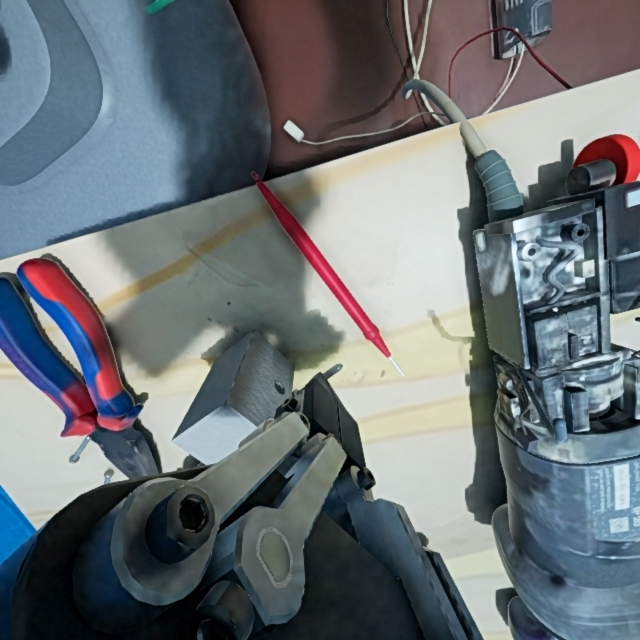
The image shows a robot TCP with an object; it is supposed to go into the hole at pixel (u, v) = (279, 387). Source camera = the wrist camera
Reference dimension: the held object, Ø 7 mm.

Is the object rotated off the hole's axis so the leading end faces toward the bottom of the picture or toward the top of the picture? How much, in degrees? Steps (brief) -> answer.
Leading end at (295, 397)
30 mm back along its center line: (338, 366)
If it were straight, that would be at (341, 367)
The difference has a component of 2.2 px toward the top of the picture
At about 2.08 px/mm, that's 2.2 / 2.08 = 1.1 mm
Its tail end leans asin(1.1 / 30) = 2° that way, so its leading end points toward the bottom of the picture
Answer: 2° down
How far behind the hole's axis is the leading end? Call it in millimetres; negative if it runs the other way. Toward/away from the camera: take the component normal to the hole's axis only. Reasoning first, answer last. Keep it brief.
Leading end at (295, 397), hole at (279, 387)
Gap along the axis ≈ 8.4 mm
Pushed straight in, it lands at (283, 405)
Its miss has a component of 6.5 px toward the viewer
Scale that way ≈ 0.96 px/mm
Offset = 6.5 / 0.96 = 6.8 mm
Answer: -6.8
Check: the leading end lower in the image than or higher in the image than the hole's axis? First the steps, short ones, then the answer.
Leading end at (295, 397), hole at (279, 387)
Gap along the axis ≈ 8.4 mm
Pushed straight in, it lands at (283, 405)
Its miss has a component of 16.5 px toward the bottom of the picture
Scale that way ≈ 1.87 px/mm
Offset = 16.5 / 1.87 = 8.8 mm
Answer: Lower
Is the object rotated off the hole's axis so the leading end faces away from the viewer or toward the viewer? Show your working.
If it were straight, the object would be seen about 62° from end-on
It's seen about 57° from end-on
Its tail end leans 62 - 57 = 5° toward the viewer, so its leading end points away from the viewer
Answer: Away
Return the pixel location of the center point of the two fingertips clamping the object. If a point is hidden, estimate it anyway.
(317, 376)
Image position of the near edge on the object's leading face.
(292, 400)
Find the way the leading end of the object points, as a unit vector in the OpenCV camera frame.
[-0.74, 0.59, 0.33]
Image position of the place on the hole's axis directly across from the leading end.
(291, 380)
